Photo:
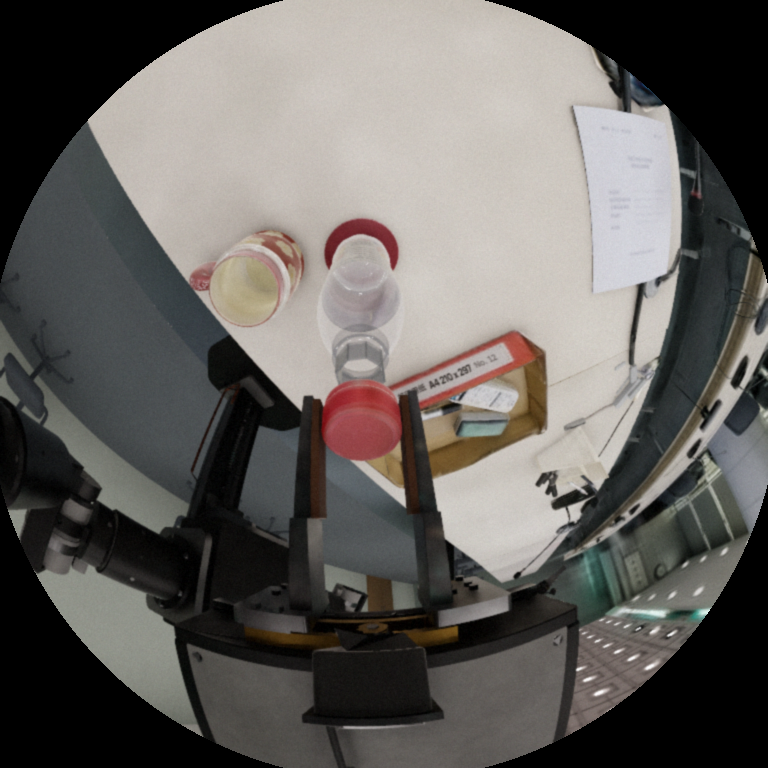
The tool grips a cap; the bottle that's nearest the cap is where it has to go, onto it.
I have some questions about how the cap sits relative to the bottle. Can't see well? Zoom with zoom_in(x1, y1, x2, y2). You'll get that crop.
zoom_in(270, 320, 440, 490)
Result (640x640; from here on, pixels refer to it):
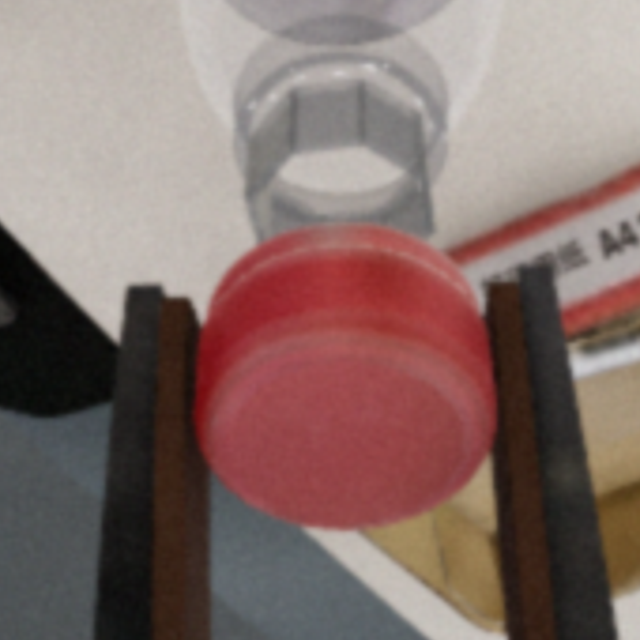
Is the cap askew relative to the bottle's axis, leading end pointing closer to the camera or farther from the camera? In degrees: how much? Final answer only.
farther, 6°
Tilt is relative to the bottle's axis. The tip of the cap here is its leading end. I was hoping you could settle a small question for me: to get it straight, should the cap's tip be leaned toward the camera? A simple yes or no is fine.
Yes
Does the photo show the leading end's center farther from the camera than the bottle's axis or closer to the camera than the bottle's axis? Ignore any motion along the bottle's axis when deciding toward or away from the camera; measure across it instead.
closer
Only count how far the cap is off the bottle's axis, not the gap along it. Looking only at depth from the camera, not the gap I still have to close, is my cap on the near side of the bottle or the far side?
It's on the near side.
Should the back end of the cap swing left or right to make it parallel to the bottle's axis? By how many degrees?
0°
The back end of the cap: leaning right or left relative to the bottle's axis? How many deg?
0°
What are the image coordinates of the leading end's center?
(343, 333)
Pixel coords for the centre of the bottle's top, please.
(340, 215)
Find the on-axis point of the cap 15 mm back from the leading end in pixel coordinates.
(345, 426)
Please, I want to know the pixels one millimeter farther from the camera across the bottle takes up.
5.6
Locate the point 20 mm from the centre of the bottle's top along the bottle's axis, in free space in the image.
(341, 320)
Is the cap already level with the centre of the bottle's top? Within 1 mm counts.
no
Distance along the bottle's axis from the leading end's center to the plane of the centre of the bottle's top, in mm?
26.7 mm
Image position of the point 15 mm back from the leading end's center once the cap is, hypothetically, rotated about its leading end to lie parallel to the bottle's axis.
(344, 437)
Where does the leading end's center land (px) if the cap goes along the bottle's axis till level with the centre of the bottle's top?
(342, 187)
